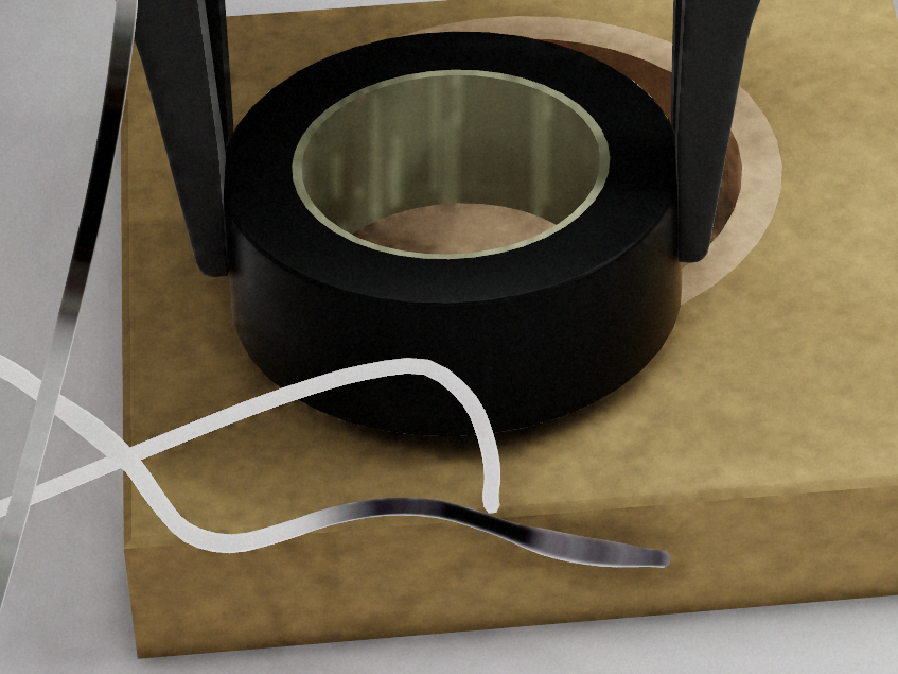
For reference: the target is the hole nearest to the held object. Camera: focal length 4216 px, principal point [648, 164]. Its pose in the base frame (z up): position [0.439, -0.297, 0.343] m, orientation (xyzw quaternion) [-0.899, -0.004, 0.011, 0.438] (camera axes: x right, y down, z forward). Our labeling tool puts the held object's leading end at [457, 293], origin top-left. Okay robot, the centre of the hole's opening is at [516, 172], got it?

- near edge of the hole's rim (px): [525, 317]
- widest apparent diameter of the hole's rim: 450 px
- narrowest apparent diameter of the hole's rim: 277 px
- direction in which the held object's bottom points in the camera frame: [0.01, 0.80, 0.60]
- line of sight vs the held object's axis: 52°
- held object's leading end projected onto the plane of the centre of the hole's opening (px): [458, 312]
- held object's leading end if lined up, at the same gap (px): [515, 153]
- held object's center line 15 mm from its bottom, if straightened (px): [451, 200]
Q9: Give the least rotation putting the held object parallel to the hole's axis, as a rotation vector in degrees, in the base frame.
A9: [1, 0, 0]
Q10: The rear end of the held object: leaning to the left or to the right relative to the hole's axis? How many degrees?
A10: 0°
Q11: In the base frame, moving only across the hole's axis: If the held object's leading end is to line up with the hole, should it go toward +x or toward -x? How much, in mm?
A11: 6.3 mm +x
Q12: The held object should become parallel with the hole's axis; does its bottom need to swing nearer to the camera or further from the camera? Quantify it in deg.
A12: 1° further
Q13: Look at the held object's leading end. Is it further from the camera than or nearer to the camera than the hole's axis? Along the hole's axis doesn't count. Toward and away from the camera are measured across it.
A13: nearer
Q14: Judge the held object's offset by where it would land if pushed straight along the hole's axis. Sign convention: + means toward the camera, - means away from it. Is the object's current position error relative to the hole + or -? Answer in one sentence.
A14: The error is +.
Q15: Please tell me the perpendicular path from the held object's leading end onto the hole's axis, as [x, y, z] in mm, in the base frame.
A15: [6.3, 28.9, 0.0]
